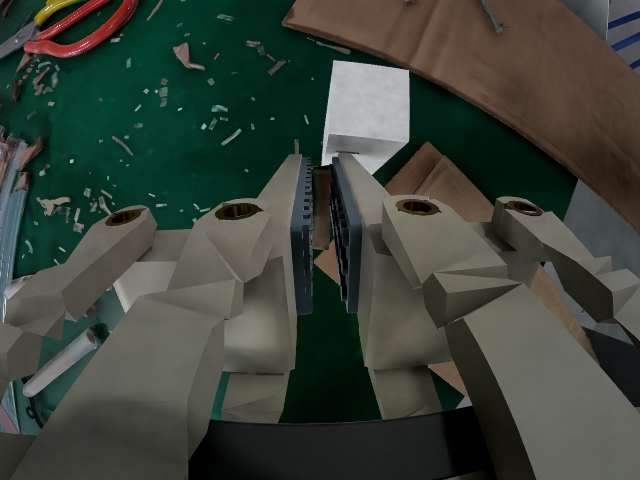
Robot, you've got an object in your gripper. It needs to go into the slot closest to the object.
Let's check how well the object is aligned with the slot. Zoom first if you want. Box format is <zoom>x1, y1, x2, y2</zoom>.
<zoom>260, 140, 390, 270</zoom>
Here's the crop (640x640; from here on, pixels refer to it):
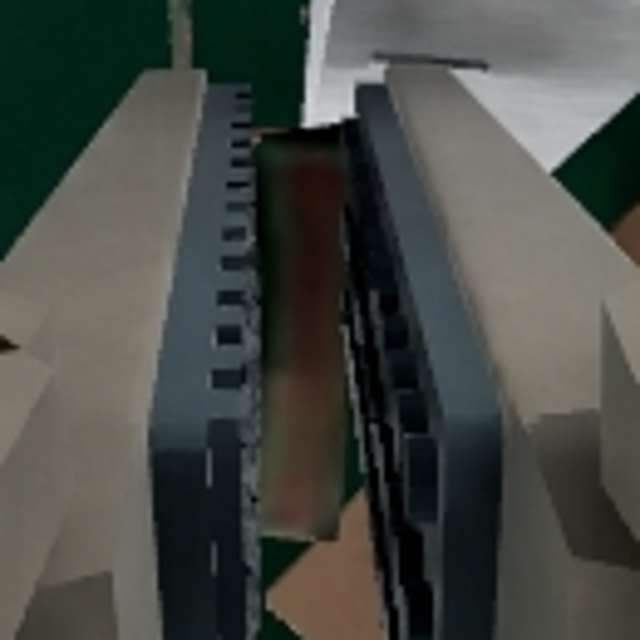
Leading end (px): (317, 119)
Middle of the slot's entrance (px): (430, 61)
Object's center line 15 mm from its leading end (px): (301, 329)
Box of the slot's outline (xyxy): [370, 51, 491, 71]
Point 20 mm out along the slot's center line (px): (412, 332)
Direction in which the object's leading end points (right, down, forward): [0.08, -1.00, -0.04]
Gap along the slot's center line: 5.6 mm
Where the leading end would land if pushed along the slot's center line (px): (323, 43)
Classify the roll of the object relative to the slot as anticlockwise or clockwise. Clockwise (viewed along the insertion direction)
Anticlockwise
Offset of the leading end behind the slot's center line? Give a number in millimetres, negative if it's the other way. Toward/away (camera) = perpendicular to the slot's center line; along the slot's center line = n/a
-2.8
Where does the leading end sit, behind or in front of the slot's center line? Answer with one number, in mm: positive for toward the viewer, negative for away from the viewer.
2.8
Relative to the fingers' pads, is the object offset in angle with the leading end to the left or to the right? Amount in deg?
5.8 degrees right
